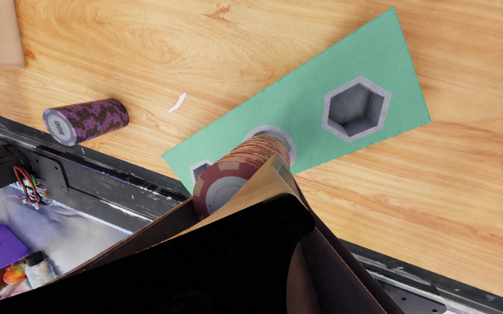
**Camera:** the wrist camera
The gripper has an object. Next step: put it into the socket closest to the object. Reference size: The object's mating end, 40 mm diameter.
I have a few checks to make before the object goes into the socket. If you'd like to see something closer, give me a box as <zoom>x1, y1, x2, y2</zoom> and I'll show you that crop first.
<zoom>210, 100, 340, 230</zoom>
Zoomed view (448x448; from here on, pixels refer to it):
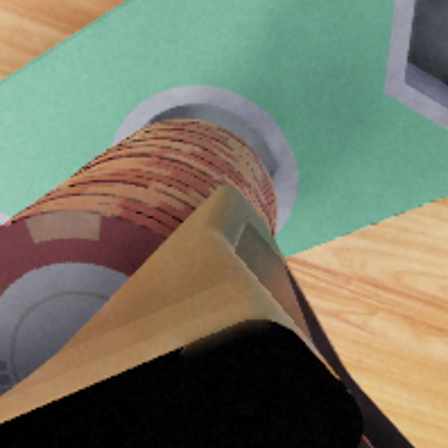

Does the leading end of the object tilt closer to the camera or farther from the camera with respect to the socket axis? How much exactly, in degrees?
10 degrees farther

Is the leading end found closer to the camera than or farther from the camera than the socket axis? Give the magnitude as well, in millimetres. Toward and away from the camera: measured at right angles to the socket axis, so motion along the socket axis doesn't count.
6.8 mm closer

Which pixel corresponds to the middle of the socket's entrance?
(200, 178)

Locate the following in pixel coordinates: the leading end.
(184, 209)

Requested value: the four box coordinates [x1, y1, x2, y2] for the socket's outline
[126, 103, 279, 245]

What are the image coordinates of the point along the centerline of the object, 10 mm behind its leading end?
(175, 223)

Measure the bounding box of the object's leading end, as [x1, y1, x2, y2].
[97, 118, 277, 293]

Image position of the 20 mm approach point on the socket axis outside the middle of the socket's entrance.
(185, 212)

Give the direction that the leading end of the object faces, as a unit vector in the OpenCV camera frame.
[0.24, -0.27, 0.93]

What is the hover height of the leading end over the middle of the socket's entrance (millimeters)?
30.9

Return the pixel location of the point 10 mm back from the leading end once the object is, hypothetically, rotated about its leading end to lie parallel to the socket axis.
(175, 231)

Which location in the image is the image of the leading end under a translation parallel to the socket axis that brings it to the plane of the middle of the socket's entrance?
(207, 155)
